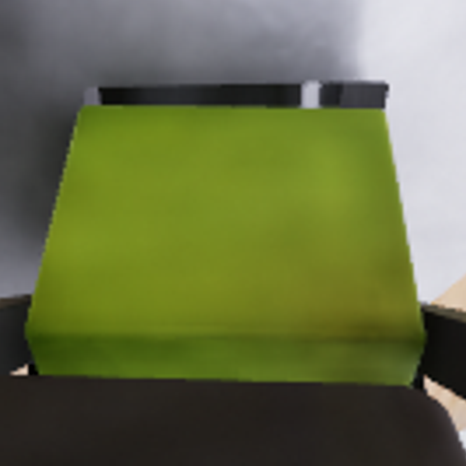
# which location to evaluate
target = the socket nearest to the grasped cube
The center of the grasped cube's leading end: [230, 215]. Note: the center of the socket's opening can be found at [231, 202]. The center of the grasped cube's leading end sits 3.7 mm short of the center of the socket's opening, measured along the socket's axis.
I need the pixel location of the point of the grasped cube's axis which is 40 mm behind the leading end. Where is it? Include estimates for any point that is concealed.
[224, 370]

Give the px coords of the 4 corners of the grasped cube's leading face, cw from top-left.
[78, 101], [387, 105], [347, 303], [112, 297]

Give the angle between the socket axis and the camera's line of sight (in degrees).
41°

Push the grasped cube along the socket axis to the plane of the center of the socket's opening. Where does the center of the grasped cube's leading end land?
[228, 203]

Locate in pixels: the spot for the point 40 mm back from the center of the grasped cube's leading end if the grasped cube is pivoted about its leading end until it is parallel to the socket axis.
[248, 366]

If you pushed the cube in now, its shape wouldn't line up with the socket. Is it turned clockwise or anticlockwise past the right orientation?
It's turned anticlockwise past it.

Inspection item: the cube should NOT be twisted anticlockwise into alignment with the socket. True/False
True

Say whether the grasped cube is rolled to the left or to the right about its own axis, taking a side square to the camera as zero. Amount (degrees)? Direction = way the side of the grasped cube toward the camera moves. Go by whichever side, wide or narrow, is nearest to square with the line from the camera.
left, 1°

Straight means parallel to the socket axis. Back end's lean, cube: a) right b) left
b

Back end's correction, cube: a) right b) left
a

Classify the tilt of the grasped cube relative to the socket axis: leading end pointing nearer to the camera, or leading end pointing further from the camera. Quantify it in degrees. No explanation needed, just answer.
nearer, 1°

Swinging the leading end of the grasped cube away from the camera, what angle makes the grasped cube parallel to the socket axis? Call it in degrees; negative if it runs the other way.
1
